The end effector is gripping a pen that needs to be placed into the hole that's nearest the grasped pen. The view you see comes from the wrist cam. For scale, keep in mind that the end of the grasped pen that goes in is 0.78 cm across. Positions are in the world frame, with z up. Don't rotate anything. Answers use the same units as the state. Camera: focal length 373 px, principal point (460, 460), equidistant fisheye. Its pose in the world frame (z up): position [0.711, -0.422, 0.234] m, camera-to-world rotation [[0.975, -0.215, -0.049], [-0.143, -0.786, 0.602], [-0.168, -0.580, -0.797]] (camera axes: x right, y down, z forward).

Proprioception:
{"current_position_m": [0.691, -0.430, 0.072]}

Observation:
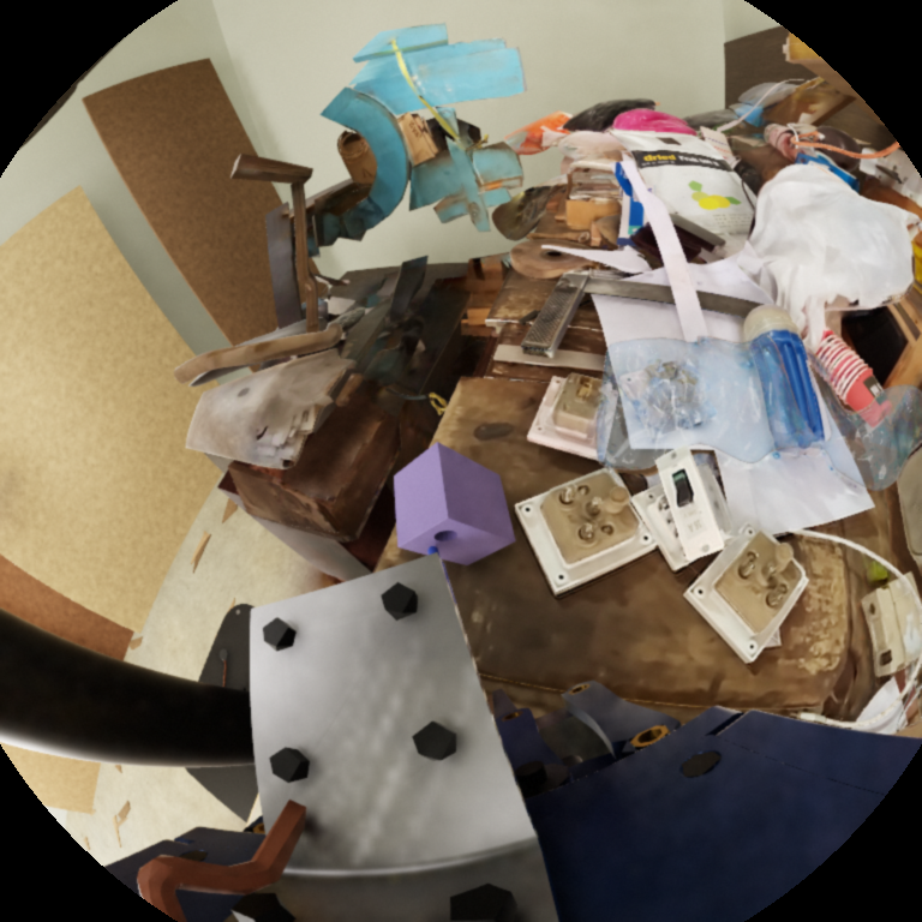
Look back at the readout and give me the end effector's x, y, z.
[0.691, -0.430, 0.072]
